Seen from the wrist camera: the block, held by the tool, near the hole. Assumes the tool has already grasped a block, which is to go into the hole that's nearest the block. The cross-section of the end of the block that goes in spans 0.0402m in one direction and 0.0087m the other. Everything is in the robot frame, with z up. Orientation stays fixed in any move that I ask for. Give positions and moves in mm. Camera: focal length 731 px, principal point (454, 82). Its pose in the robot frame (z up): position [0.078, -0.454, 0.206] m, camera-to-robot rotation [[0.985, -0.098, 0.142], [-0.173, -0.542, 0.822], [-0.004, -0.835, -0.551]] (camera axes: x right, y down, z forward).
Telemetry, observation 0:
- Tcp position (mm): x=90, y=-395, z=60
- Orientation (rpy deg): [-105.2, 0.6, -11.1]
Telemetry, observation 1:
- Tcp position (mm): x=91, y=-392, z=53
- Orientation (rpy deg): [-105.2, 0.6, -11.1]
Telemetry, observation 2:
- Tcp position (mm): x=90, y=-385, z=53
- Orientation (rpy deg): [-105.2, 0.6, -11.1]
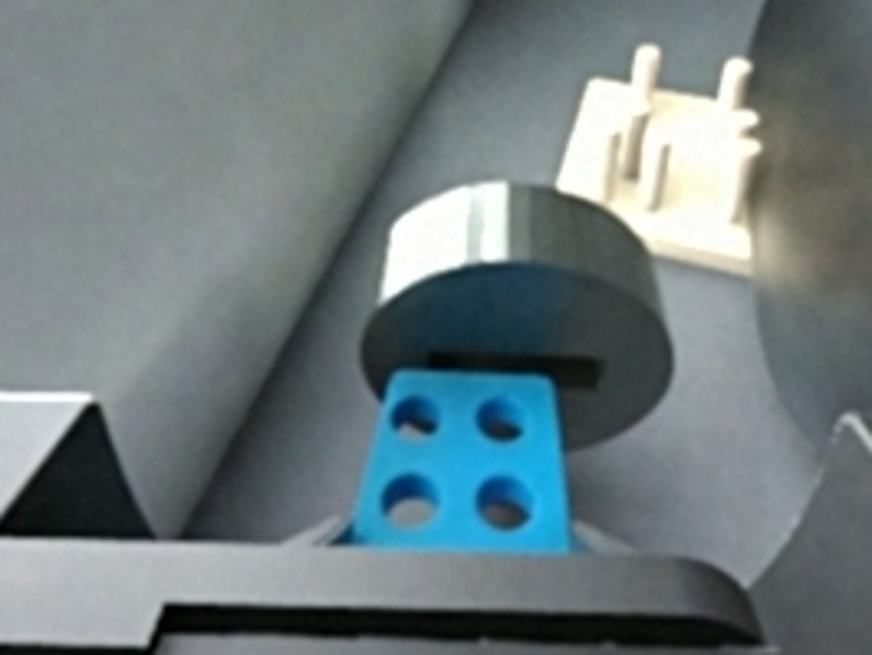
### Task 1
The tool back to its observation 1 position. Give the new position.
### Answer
x=91, y=-392, z=53
